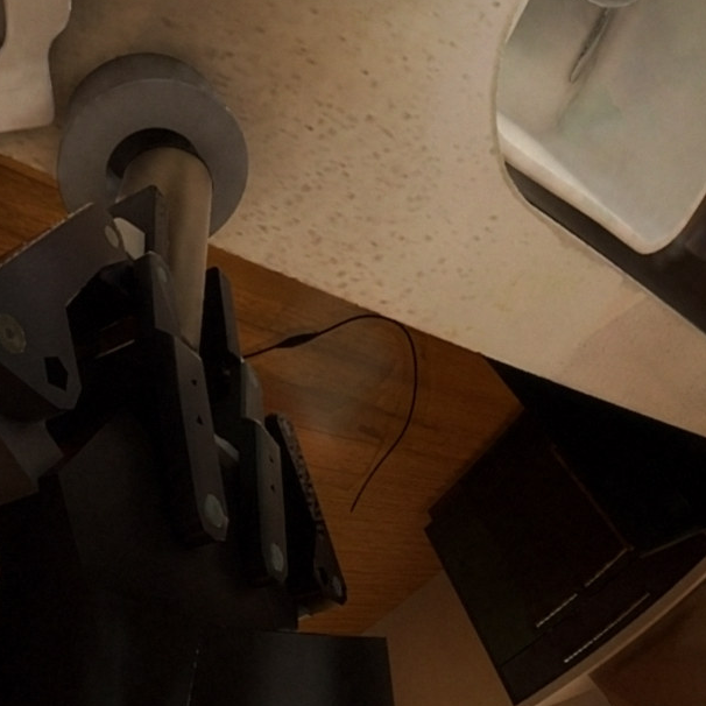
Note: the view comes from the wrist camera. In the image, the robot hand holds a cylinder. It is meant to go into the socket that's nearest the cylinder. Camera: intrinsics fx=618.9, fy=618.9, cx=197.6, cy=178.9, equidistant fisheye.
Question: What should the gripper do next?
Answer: Tilt the cylinder's tail end 15° right and 9° towards the camera, pivoting on its leading end. Shift the cylinder 4.1 mm left. Then slide it straight in.
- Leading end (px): [167, 182]
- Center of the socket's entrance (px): [154, 173]
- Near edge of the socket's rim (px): [141, 129]
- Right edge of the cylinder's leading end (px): [213, 176]
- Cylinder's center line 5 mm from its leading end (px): [166, 190]
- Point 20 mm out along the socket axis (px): [159, 196]
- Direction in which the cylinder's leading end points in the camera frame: [0.07, -0.58, 0.81]
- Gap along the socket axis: 11.1 mm
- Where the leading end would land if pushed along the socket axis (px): [164, 170]
